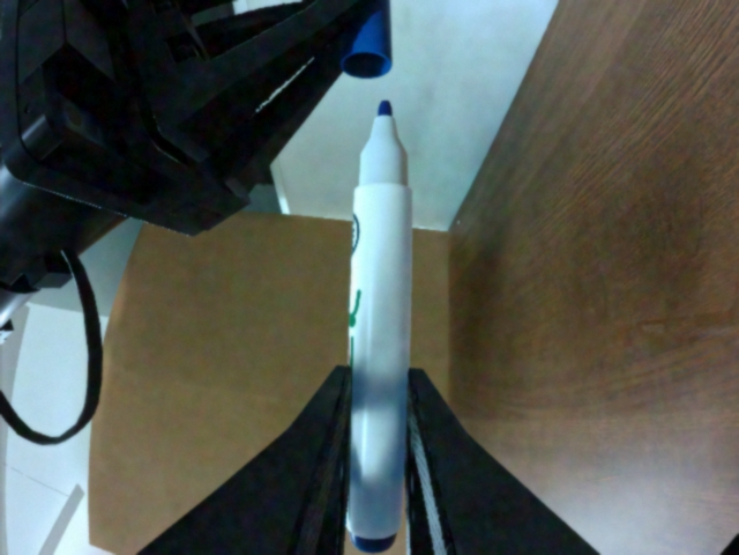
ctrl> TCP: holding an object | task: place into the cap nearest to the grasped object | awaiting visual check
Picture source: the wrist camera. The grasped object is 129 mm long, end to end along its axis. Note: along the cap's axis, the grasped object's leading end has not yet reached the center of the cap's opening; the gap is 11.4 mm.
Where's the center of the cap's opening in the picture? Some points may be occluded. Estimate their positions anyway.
[365, 65]
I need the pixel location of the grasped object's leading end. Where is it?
[385, 100]
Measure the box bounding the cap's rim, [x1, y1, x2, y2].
[343, 52, 388, 77]
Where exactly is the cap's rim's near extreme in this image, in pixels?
[365, 52]
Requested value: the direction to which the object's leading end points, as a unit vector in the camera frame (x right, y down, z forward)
[0.03, -1.00, 0.05]
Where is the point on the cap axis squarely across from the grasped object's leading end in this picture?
[365, 97]
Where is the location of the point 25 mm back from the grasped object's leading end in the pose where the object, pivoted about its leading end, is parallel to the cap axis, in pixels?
[384, 182]
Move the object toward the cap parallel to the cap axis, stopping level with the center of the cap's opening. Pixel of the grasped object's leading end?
[385, 68]
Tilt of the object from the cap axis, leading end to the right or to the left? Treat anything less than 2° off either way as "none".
none
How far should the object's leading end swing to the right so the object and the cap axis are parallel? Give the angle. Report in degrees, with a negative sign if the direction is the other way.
-1
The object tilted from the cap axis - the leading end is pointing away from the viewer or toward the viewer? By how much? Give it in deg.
1° away
